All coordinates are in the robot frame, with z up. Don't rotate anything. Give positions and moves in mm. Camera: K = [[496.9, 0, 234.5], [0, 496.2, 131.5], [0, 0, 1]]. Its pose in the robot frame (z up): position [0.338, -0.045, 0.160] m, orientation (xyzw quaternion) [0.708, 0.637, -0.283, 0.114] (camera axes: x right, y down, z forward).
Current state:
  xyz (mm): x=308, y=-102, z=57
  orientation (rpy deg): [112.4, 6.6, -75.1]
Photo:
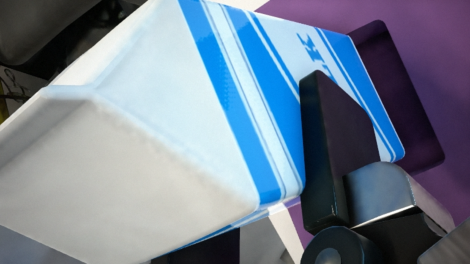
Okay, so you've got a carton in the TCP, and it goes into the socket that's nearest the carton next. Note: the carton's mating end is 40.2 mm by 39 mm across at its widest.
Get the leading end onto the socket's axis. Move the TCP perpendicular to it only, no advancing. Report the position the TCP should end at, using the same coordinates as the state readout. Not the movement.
x=309, y=-96, z=57
